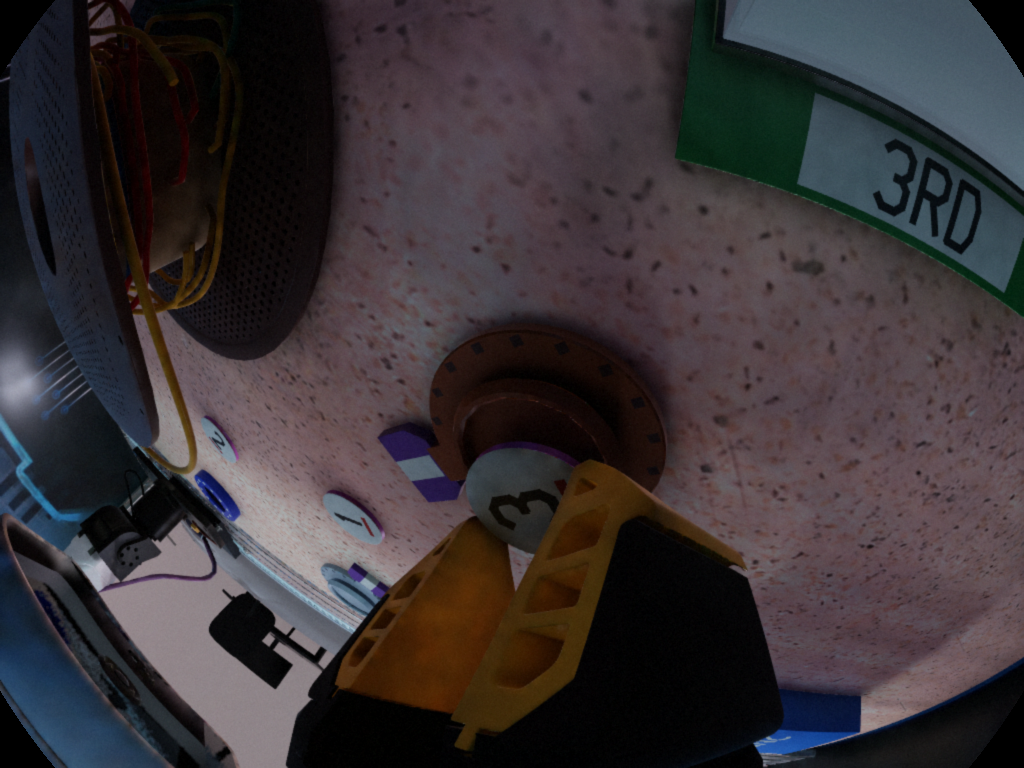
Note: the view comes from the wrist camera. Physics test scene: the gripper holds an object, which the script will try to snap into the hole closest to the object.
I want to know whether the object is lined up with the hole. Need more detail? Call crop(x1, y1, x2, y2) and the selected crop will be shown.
crop(390, 340, 690, 640)
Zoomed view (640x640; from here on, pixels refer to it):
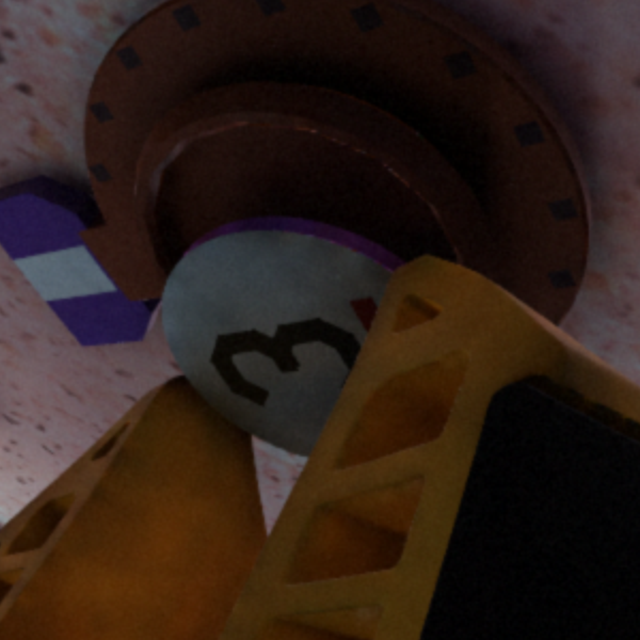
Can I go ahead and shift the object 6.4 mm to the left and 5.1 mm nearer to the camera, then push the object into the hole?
No. Tilt the object's tail end 2° to the right and 4° further from the camera, pivoting on its leading end. Then make that move, and push it straight in.
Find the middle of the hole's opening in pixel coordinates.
(296, 263)
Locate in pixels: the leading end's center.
(314, 343)
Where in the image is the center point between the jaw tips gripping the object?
(309, 346)
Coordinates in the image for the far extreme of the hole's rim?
(258, 351)
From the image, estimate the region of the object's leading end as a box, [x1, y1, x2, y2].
[172, 215, 470, 448]
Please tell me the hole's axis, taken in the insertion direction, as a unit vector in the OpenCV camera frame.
[0.37, -0.53, 0.76]
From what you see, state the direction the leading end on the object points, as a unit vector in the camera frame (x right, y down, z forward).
[0.38, -0.46, 0.80]
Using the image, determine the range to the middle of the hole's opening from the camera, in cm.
11.3 cm
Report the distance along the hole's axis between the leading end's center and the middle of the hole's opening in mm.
6.7 mm
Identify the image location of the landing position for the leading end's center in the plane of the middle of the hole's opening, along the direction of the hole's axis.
(331, 306)
